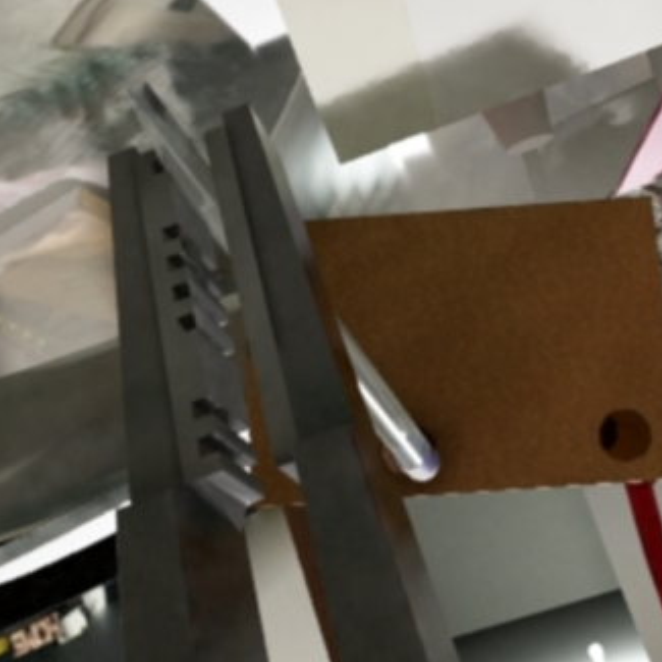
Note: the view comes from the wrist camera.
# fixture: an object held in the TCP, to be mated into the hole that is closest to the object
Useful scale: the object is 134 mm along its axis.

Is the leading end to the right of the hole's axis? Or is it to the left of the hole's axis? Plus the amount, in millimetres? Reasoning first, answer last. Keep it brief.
Leading end at (423,463), hole at (409,450)
Gap along the axis ≈ 2.6 mm
Pushed straight in, it lands at (423,463)
Its miss has a component of 14.0 px to the right
Scale that way ≈ 4.31 px/mm
Offset = 14.0 / 4.31 = 3.2 mm
=> 3.2 mm right
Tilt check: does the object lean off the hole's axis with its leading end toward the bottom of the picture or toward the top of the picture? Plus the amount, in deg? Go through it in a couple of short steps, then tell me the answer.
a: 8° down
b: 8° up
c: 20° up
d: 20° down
Leading end at (423,463)
50 mm back along its center line: (357,380)
If it were straight, that would be at (419,480)
The difference has a component of 99.6 px toward the top of the picture
At about 5.77 px/mm, that's 99.6 / 5.77 = 17.3 mm
Its tail end leans asin(17.3 / 50) = 20° that way, so its leading end points toward the bottom of the picture
=> d
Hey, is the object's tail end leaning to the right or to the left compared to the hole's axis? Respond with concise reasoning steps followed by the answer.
Leading end at (423,463)
50 mm back along its center line: (357,380)
If it were straight, that would be at (419,480)
The difference has a component of 63.5 px to the left
At about 5.57 px/mm, that's 63.5 / 5.57 = 11.4 mm
Its tail end leans asin(11.4 / 50) = 13° that way, so its leading end points to the right
=> Left
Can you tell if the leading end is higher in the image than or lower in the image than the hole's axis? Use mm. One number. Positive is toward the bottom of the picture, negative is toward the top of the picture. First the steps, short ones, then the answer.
Leading end at (423,463), hole at (409,450)
Gap along the axis ≈ 2.6 mm
Pushed straight in, it lands at (423,463)
Its miss has a component of 12.9 px toward the bottom of the picture
Scale that way ≈ 4.49 px/mm
Offset = 12.9 / 4.49 = 2.9 mm
=> 2.9
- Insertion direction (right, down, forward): [0.03, 0.24, 0.97]
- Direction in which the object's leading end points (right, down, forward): [0.26, 0.55, 0.79]
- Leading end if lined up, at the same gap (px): (409,450)
